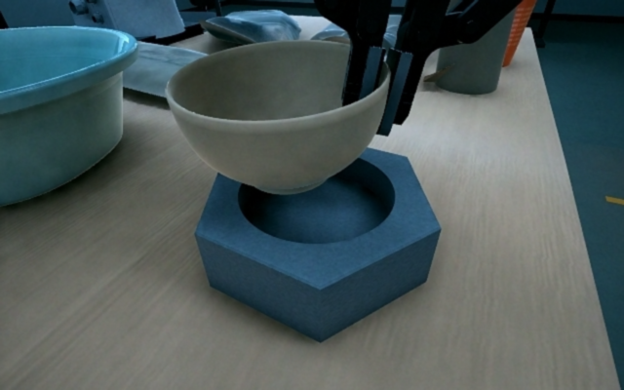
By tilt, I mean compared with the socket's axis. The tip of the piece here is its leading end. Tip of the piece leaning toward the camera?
No
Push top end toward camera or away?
away
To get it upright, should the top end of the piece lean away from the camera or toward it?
away
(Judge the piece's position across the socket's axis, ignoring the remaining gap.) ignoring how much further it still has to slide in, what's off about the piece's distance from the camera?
it's too far
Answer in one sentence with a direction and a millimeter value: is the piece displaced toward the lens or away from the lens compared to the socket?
It is displaced 14.4 mm away from the lens.
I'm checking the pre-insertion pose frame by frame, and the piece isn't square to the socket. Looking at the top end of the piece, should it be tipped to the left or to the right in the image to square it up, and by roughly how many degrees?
To the right, about 2.2°
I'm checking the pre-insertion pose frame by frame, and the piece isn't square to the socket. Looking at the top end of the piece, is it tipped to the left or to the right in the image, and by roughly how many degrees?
To the left, about 2.2°
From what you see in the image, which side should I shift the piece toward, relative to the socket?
The right
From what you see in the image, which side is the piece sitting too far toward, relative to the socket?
The left
